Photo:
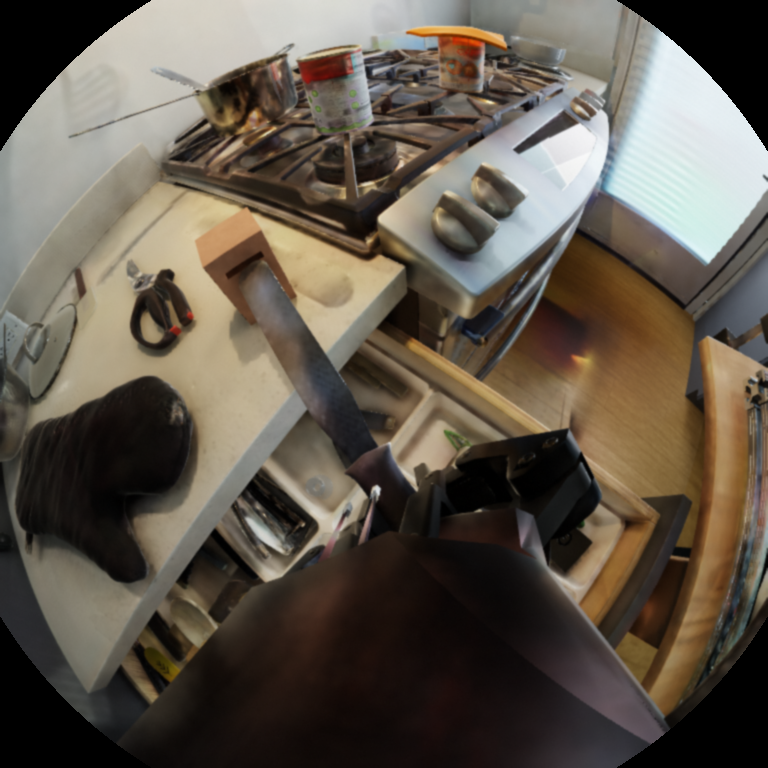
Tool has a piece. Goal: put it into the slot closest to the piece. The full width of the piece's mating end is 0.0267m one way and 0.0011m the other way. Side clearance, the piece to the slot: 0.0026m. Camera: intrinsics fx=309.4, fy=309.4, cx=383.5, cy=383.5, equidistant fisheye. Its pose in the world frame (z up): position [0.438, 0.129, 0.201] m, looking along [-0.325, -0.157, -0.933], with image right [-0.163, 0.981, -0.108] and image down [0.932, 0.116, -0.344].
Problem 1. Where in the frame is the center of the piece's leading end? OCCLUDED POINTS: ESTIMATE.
[247, 266]
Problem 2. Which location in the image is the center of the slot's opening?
[243, 265]
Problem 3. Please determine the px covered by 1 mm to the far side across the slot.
1.1
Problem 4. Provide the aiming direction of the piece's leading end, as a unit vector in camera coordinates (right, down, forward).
[-0.57, -0.81, 0.15]
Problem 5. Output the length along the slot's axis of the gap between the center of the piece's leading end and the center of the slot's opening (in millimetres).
1.7 mm
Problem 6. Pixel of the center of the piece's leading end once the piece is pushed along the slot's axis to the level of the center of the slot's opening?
[246, 265]
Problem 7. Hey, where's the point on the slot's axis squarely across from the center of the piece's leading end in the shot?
[244, 266]
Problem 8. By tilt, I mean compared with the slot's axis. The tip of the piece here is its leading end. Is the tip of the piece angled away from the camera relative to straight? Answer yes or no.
no
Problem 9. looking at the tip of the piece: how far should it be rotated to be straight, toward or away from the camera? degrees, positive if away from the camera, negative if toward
+11°
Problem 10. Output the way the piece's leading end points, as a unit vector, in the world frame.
[-0.71, -0.68, 0.20]
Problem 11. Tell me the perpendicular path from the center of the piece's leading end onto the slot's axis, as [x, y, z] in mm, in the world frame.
[1.2, -1.3, 1.6]
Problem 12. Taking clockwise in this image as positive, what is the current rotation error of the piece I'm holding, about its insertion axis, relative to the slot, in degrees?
-14°
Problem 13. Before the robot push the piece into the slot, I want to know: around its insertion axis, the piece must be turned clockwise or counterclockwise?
Clockwise
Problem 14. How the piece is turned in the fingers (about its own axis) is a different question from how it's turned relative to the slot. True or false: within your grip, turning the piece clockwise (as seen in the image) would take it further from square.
False
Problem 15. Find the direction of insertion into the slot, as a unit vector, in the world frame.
[-0.74, -0.68, 0.00]
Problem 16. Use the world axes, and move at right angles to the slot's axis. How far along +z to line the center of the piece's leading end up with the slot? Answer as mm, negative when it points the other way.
1.6
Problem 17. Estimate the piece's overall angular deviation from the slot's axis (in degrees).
12 deg
